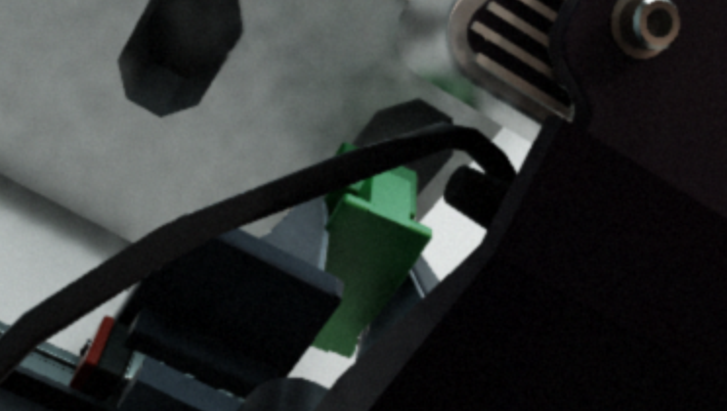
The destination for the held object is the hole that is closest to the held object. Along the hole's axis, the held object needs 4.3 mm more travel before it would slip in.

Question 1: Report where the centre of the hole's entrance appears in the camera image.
[388, 166]
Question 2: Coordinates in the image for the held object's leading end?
[358, 192]
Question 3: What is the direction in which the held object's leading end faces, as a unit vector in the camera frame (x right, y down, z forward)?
[0.05, -0.44, 0.89]
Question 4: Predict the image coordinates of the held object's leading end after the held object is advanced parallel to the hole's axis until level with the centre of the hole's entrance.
[360, 182]
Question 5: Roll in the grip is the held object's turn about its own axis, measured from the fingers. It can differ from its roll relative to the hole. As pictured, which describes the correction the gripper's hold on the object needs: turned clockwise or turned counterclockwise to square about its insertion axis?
It needs to be turned clockwise.
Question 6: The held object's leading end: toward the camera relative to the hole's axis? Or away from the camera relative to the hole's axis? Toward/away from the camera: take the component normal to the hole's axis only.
Away
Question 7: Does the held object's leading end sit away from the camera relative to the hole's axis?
Yes
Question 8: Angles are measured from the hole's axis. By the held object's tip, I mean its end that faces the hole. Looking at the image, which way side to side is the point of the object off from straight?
Left
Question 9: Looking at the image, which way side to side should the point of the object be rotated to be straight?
Right
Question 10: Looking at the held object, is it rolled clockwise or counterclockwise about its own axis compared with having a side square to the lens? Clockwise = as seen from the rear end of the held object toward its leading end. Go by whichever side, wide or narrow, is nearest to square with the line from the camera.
Clockwise
